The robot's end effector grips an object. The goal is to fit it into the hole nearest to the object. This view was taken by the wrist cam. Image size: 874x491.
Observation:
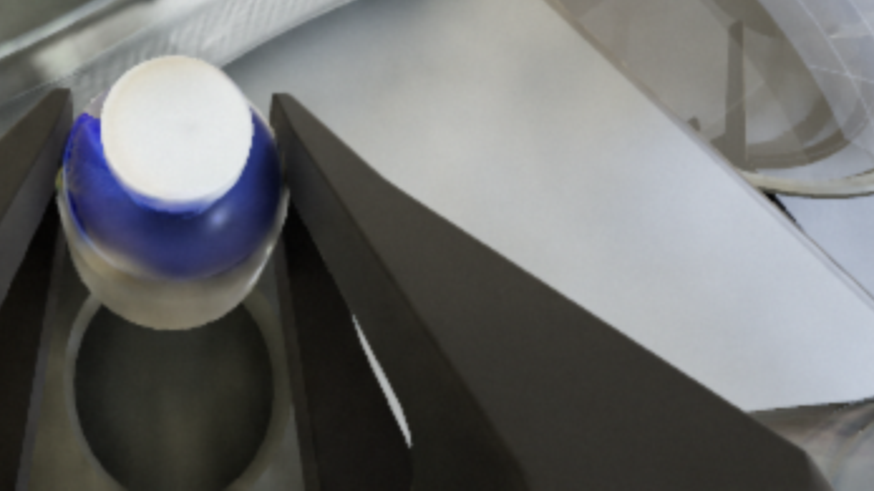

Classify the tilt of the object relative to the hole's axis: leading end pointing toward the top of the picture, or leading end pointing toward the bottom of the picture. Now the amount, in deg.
Down, 4°

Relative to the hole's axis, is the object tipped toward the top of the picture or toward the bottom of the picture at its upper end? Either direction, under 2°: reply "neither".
Up

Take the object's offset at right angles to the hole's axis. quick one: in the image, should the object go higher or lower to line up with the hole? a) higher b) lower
b

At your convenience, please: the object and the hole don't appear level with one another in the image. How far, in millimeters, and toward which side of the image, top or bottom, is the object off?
Toward the top, 19.7 mm

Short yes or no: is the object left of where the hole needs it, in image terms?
Yes

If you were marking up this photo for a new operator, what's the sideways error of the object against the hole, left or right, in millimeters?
Left, 2.1 mm

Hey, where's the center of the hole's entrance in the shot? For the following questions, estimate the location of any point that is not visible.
[178, 369]

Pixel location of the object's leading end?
[169, 214]

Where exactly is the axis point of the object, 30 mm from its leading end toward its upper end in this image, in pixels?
[179, 134]

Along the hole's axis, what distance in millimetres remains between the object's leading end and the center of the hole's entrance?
Unclear when looking along the axis: roughly 13 to 27 mm. A look from the side would help.

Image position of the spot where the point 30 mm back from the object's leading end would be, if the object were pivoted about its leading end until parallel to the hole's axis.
[176, 152]

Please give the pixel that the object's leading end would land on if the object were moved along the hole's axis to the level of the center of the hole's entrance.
[166, 242]
